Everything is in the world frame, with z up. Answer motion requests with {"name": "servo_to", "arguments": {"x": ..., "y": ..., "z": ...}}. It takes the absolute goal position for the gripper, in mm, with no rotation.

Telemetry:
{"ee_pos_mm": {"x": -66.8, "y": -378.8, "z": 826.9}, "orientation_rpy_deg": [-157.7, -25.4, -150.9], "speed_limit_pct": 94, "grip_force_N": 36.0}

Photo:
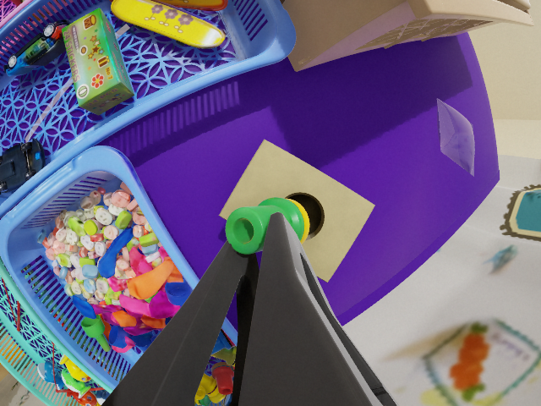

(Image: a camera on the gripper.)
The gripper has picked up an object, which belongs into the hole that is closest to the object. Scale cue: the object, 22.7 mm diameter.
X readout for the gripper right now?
-66.8 mm
